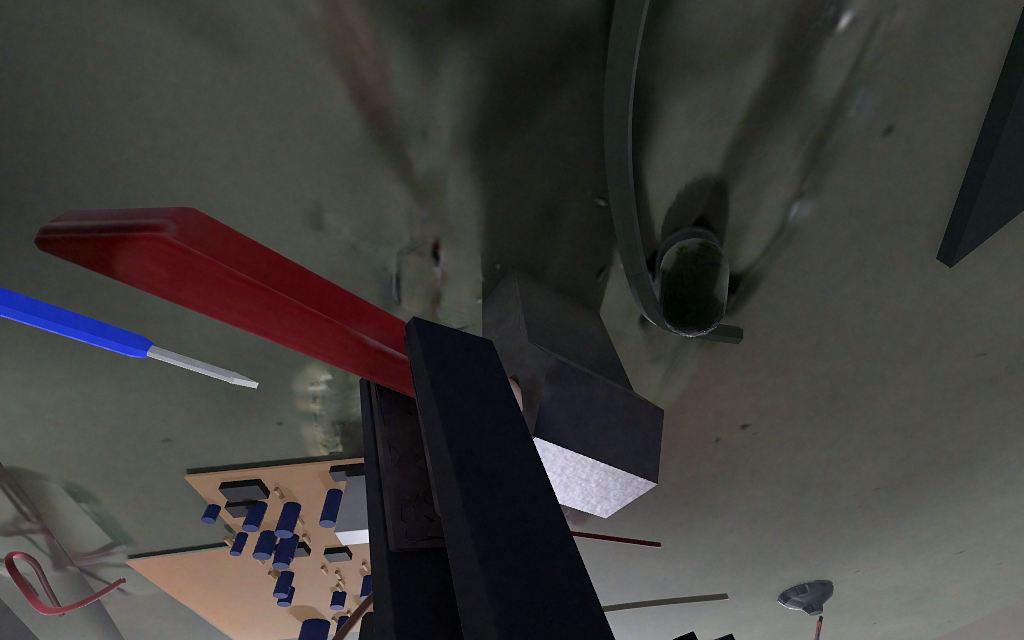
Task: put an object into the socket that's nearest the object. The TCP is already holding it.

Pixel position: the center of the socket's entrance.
(504, 402)
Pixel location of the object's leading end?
(516, 407)
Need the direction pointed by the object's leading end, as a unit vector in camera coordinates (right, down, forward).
[0.81, 0.43, 0.40]
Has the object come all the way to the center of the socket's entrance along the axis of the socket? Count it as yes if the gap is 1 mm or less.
yes
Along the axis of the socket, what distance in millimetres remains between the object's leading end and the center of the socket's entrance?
0.3 mm
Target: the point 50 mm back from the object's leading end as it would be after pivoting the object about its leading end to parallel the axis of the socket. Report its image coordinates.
(353, 340)
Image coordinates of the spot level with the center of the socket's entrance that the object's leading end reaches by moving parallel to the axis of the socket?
(517, 407)
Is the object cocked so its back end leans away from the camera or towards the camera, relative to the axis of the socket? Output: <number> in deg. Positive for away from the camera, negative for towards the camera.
0
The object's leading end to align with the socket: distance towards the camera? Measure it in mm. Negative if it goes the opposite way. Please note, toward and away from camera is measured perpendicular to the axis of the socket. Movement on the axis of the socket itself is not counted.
-9.0
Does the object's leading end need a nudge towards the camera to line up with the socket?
no
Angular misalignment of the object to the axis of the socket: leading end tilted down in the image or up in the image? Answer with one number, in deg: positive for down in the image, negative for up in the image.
1
